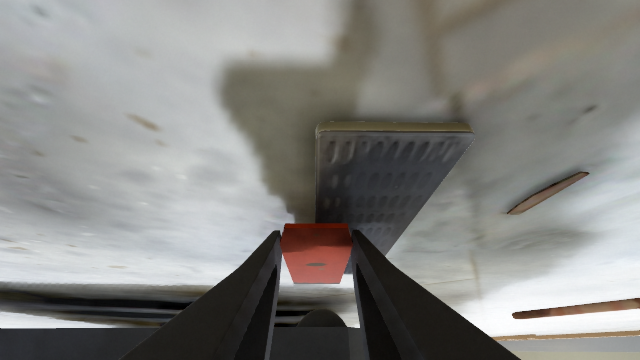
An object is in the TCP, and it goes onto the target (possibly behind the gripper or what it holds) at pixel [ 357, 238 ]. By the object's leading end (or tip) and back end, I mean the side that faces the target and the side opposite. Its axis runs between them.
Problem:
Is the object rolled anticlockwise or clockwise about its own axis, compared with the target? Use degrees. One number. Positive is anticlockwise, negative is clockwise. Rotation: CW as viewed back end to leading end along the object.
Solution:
0.7
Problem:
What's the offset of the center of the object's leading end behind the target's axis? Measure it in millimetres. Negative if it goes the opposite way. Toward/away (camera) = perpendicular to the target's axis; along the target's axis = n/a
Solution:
2.2
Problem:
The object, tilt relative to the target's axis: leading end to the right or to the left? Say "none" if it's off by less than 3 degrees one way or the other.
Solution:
none
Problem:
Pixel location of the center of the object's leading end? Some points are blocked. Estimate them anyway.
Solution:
[316, 261]
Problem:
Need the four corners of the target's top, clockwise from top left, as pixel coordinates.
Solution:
[314, 130], [482, 132], [371, 274], [314, 274]
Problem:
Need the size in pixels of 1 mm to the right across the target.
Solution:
1.7
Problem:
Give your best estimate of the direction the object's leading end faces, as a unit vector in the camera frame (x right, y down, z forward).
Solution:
[0.00, -0.82, 0.58]
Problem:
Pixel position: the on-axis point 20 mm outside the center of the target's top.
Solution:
[361, 273]
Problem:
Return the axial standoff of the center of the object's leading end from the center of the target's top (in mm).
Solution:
12.3
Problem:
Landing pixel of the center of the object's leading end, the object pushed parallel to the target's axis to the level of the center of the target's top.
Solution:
[316, 241]
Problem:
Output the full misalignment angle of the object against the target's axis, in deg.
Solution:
0.8
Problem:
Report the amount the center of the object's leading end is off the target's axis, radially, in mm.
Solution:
24.5
